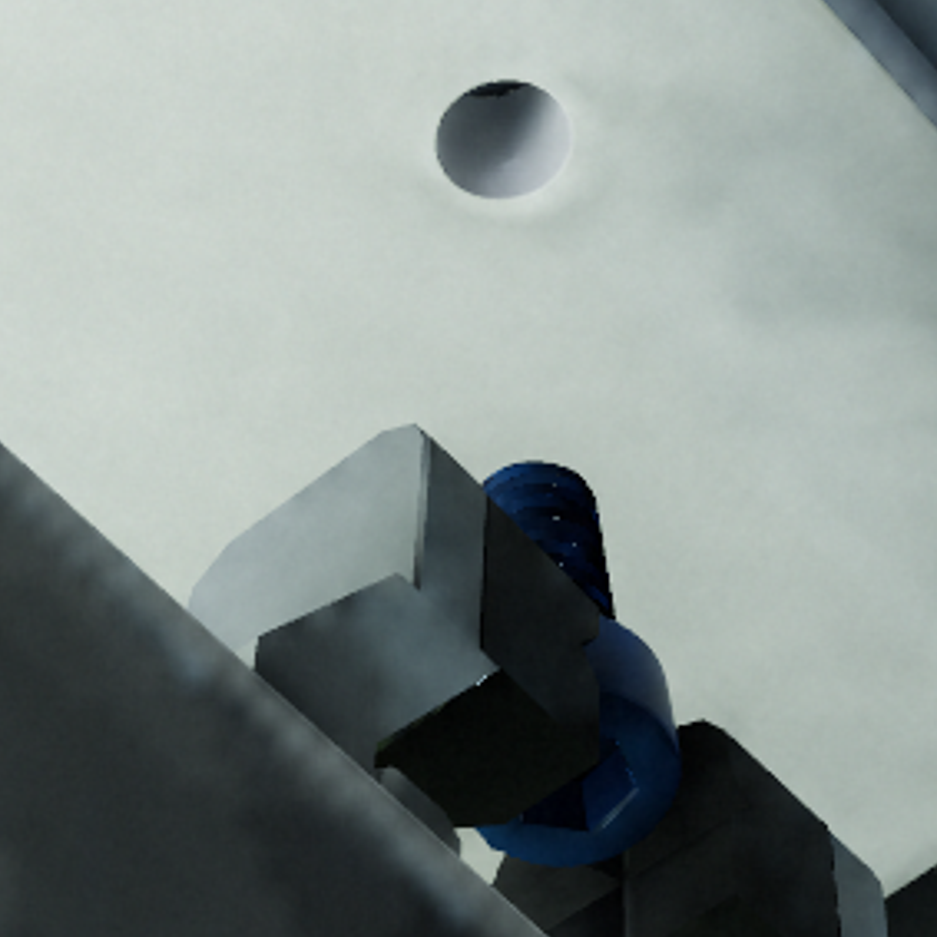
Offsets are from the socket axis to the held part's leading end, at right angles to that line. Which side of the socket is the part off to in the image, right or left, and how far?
Left, 2.3 mm
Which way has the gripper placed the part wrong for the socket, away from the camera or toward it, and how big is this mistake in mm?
Away from the camera, 8.3 mm.
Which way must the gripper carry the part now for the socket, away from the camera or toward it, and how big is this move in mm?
Toward the camera, 8.3 mm.
